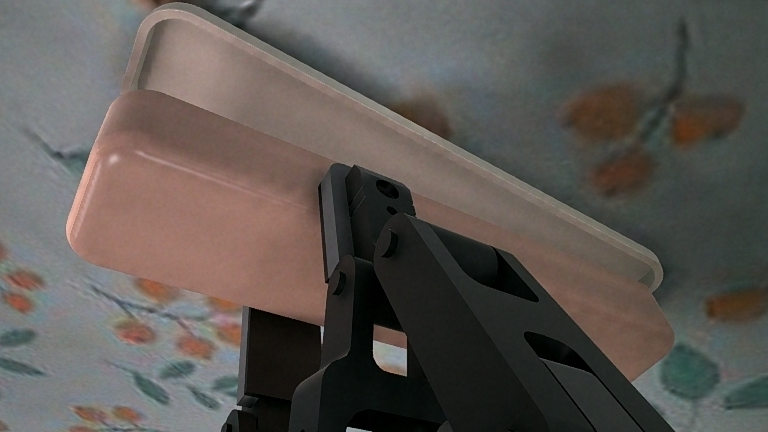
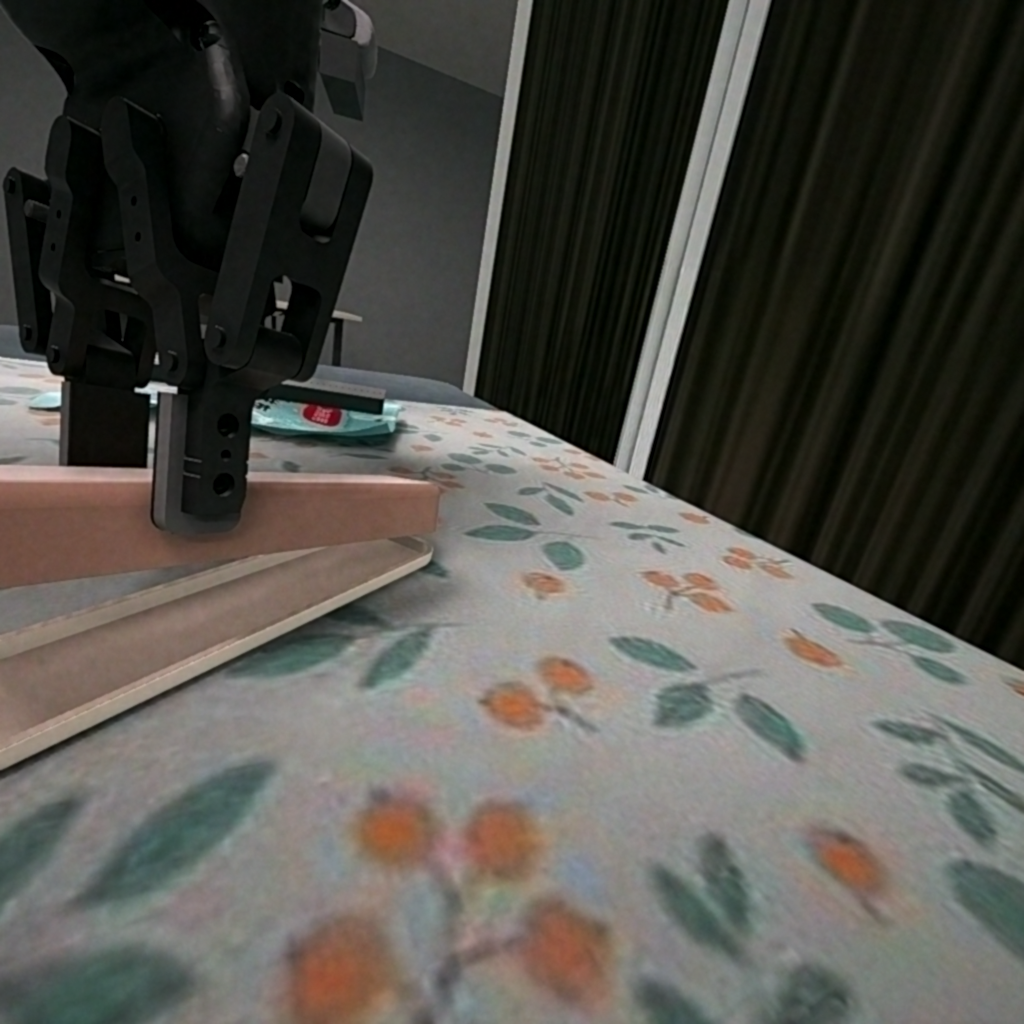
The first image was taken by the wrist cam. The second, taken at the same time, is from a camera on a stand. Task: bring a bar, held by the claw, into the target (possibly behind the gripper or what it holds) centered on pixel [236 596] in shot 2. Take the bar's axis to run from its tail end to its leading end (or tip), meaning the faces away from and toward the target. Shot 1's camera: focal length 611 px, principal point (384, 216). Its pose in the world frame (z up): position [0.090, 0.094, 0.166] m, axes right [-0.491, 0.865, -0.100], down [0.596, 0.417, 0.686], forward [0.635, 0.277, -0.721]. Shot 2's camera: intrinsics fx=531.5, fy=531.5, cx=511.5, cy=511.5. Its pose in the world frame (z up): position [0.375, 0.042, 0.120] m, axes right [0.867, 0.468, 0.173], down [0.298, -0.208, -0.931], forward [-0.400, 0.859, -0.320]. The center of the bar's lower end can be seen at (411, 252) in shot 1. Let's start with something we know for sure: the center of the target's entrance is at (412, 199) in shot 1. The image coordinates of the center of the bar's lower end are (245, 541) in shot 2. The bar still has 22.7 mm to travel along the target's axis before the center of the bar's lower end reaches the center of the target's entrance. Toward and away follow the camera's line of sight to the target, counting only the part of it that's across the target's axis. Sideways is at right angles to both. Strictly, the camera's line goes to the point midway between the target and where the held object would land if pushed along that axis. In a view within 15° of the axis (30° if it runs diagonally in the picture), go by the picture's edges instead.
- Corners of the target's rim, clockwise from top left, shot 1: (157, 3), (668, 274), (584, 331), (123, 114)
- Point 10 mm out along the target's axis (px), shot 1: (410, 219)
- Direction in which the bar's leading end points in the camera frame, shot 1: [-0.12, -0.65, 0.75]
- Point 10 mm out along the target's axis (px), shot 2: (236, 572)
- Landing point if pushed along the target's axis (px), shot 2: (244, 596)
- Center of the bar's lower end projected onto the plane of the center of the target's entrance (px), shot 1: (415, 205)

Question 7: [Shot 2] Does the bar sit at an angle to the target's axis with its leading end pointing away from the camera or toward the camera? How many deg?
Toward, 13°

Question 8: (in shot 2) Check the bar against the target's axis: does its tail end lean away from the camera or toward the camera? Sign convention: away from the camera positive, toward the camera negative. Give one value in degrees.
13

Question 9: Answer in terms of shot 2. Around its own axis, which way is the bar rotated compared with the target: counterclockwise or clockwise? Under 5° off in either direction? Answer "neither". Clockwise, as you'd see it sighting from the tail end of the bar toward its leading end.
neither

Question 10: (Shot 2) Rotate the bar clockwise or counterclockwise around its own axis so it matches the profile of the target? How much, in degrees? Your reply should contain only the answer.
Counterclockwise, 1°

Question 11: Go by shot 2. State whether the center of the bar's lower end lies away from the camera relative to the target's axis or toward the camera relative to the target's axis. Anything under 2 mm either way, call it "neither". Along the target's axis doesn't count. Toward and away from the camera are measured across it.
neither

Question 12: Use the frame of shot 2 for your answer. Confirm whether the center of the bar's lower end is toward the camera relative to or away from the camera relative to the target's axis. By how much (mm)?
0 mm

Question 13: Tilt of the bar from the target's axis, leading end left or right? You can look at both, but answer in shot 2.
Left

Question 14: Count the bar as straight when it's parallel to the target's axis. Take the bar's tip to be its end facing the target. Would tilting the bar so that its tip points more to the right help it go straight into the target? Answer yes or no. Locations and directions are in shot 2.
yes

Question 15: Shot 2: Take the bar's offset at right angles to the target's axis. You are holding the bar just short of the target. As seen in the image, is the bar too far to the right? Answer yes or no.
Yes

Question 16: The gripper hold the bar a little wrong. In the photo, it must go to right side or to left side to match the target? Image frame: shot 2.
Left side
